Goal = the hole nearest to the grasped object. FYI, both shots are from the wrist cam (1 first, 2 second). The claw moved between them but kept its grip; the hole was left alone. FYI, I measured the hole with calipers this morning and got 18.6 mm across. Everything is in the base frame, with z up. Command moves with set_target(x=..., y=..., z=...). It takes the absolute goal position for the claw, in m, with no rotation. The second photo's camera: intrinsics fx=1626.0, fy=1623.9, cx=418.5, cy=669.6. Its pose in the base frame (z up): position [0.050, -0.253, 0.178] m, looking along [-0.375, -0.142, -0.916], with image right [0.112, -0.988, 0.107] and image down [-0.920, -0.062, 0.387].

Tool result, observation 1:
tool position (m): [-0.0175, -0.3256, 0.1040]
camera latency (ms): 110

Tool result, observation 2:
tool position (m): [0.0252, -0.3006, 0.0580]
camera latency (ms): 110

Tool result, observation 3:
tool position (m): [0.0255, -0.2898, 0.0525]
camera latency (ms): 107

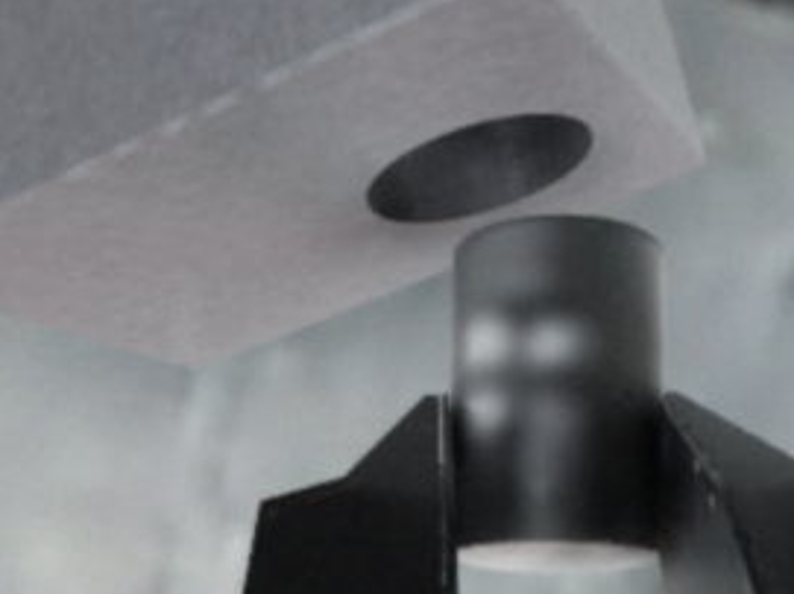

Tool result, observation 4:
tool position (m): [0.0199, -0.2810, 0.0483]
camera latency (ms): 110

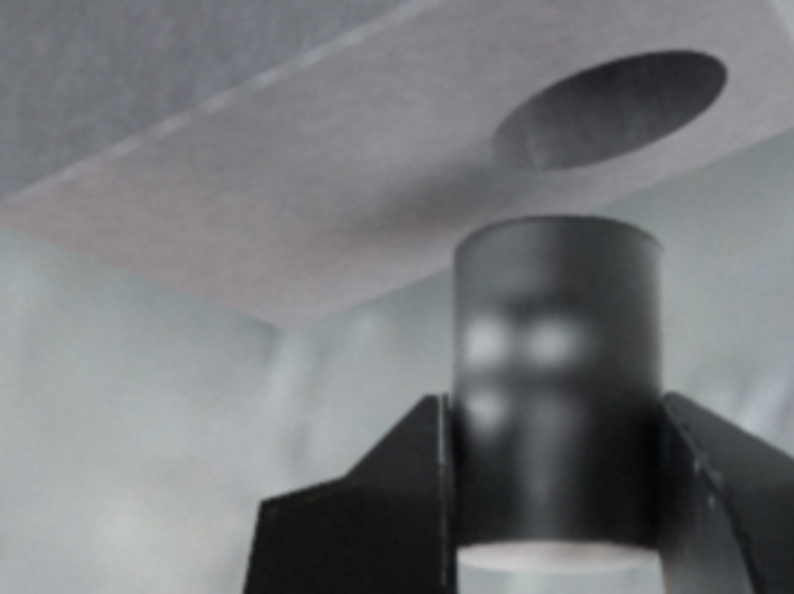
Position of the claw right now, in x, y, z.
[0.0199, -0.2810, 0.0483]
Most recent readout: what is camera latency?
110 ms
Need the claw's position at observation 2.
[0.0252, -0.3006, 0.0580]
